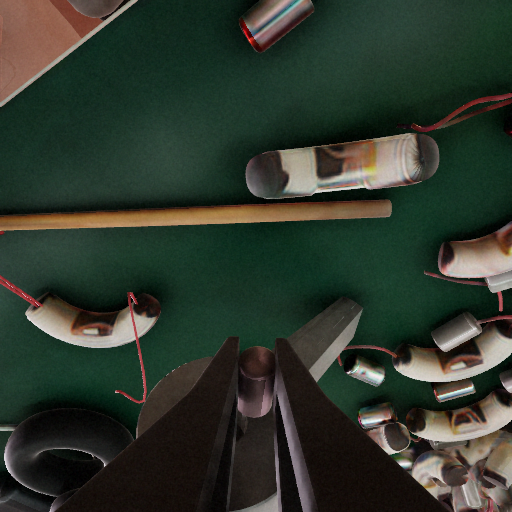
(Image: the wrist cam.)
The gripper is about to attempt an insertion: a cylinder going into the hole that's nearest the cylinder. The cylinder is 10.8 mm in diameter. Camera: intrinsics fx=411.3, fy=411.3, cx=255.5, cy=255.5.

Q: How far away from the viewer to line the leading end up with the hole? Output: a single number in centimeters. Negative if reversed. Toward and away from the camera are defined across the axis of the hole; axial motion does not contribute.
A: +0.04

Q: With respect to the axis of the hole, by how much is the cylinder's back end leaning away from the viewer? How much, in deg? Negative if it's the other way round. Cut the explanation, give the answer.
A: +2

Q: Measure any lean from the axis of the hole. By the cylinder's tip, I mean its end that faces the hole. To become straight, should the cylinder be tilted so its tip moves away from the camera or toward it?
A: It should be tilted so its tip moves away from the camera.

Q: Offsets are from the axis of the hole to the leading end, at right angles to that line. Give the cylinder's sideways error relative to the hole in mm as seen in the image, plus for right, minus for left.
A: +8.6 mm

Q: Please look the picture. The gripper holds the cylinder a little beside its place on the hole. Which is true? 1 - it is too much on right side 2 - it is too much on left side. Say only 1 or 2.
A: 1
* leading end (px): (253, 402)
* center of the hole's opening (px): (222, 421)
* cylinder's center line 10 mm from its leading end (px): (256, 380)
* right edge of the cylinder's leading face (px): (271, 403)
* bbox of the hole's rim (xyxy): [197, 399, 247, 445]
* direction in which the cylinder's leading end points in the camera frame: [-0.08, 0.81, 0.58]
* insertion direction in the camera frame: [-0.09, 0.79, 0.60]
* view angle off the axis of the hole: 31°
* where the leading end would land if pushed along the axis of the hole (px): (250, 425)
